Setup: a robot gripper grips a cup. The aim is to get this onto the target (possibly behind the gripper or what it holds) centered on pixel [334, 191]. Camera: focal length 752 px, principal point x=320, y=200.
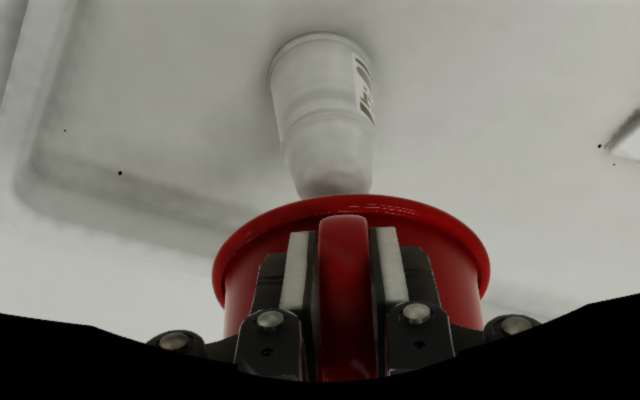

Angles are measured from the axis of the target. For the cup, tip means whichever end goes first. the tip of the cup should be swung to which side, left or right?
left
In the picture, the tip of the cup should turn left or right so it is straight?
left
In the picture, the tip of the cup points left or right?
right
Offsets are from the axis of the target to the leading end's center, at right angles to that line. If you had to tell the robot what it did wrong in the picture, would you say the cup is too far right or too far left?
I'd say it's too far right.
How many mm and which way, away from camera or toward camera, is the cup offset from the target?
6 mm away from the camera.
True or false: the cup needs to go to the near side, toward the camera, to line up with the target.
True
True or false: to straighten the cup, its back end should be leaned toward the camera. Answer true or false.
true
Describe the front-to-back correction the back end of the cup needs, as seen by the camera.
Leaning toward the camera
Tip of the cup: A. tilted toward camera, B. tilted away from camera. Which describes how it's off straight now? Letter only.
A
